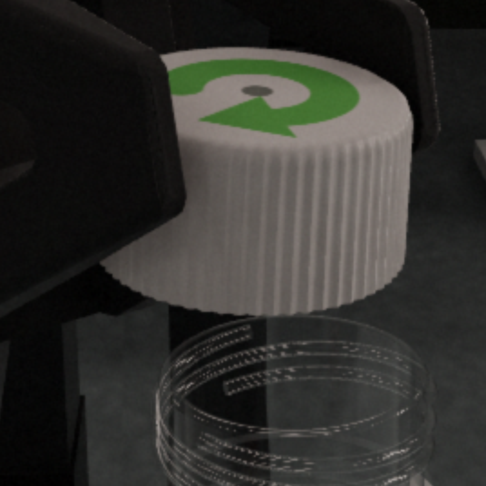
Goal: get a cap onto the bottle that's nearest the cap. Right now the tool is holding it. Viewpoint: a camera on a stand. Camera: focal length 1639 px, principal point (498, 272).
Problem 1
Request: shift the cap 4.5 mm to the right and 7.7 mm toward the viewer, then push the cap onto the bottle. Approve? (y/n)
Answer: Yes. It's already straight, so go ahead.
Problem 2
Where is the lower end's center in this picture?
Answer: (252, 247)
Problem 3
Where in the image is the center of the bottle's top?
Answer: (295, 369)
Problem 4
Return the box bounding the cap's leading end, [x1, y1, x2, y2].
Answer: [96, 189, 404, 315]
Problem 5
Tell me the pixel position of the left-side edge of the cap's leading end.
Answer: (95, 241)
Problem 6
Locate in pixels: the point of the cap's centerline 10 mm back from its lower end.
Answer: (255, 157)
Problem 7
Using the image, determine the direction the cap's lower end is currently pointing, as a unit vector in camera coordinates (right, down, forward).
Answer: [-0.09, 0.90, 0.42]
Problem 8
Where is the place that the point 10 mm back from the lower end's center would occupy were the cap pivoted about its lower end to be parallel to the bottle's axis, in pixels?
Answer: (252, 156)
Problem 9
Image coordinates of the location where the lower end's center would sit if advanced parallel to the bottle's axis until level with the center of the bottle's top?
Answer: (252, 335)
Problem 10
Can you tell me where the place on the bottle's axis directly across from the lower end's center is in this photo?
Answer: (296, 278)
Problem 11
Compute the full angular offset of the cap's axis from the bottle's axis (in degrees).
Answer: 2
